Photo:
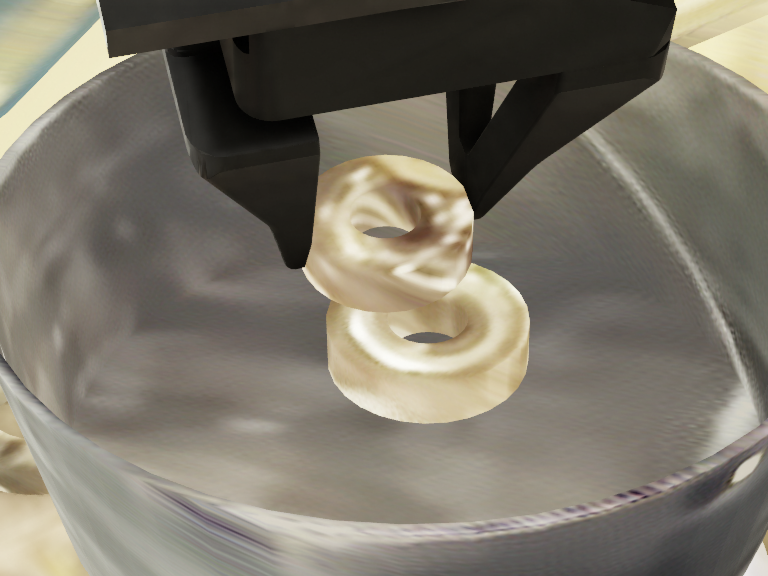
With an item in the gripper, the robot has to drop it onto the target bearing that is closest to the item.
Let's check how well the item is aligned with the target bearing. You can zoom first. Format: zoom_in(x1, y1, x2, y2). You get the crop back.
zoom_in(230, 70, 700, 540)
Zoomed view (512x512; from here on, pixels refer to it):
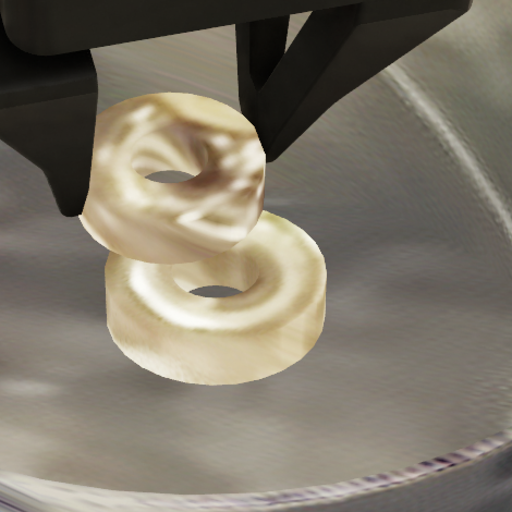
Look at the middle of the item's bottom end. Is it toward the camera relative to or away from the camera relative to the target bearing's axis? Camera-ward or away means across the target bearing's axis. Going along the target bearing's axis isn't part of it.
away
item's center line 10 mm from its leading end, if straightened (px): [169, 151]
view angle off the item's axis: 46°
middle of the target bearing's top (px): [215, 269]
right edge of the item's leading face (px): [264, 196]
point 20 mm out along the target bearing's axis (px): [215, 180]
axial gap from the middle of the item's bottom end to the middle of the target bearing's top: 12.0 mm
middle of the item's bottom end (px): [169, 196]
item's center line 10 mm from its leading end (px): [169, 156]
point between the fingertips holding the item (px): [161, 161]
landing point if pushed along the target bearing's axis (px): [170, 249]
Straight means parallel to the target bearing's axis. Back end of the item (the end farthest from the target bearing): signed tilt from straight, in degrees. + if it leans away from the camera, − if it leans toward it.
-7°
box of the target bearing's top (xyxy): [105, 203, 326, 341]
